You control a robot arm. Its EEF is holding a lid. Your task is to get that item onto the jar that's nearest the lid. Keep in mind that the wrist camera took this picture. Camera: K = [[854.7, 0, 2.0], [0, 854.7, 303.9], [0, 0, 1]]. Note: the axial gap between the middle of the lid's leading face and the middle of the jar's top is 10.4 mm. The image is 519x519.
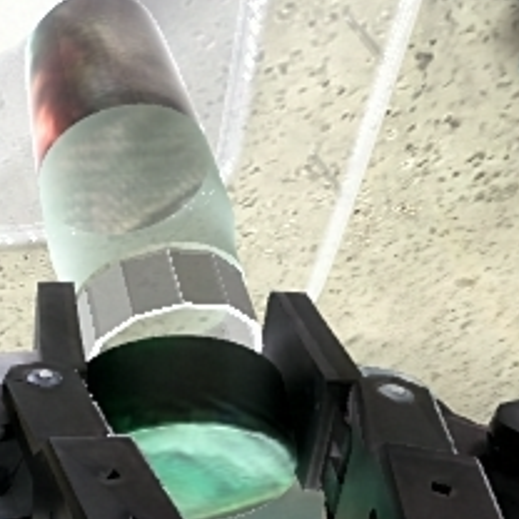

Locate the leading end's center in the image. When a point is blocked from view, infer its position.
(172, 396)
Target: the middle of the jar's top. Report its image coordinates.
(173, 359)
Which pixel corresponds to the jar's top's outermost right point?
(263, 337)
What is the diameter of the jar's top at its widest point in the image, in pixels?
181
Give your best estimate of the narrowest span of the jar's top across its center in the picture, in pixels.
98
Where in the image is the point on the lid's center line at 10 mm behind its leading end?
(176, 443)
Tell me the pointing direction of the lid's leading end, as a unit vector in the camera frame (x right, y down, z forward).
[0.04, -0.79, 0.61]
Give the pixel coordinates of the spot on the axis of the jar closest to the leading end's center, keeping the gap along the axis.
(185, 403)
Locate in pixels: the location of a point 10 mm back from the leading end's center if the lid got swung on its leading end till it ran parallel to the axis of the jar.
(184, 443)
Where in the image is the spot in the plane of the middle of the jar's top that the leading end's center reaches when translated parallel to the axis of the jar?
(160, 352)
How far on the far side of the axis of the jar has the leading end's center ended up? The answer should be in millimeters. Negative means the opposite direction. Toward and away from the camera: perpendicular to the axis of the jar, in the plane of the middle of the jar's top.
-3.5
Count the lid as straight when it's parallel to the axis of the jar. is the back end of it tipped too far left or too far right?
left
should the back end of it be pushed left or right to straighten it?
right
